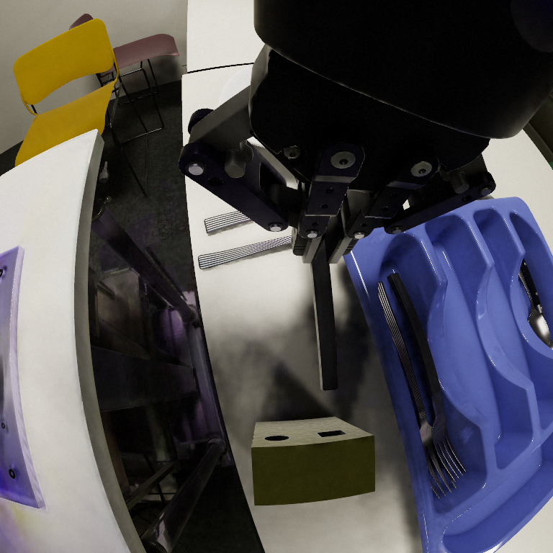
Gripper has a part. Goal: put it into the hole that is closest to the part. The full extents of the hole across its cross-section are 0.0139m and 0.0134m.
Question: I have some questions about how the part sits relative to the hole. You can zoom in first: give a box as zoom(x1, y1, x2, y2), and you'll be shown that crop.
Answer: zoom(260, 350, 390, 480)
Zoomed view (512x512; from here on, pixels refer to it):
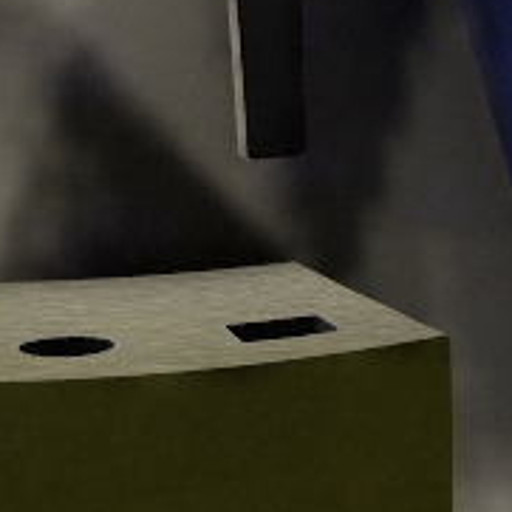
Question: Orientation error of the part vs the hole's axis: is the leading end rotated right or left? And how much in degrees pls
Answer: 0 degrees
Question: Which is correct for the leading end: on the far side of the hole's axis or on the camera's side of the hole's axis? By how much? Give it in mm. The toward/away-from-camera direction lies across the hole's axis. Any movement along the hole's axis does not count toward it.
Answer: 1 mm to the camera's side
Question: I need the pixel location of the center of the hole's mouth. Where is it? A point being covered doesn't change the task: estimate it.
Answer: (281, 328)
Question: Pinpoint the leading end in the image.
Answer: (272, 156)
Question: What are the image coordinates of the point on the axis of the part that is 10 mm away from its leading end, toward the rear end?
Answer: (268, 87)
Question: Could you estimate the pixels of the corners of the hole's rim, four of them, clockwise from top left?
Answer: (224, 325), (315, 314), (341, 330), (242, 343)
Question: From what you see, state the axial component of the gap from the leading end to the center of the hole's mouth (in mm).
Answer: 26
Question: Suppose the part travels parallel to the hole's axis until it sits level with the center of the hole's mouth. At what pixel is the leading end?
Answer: (280, 330)
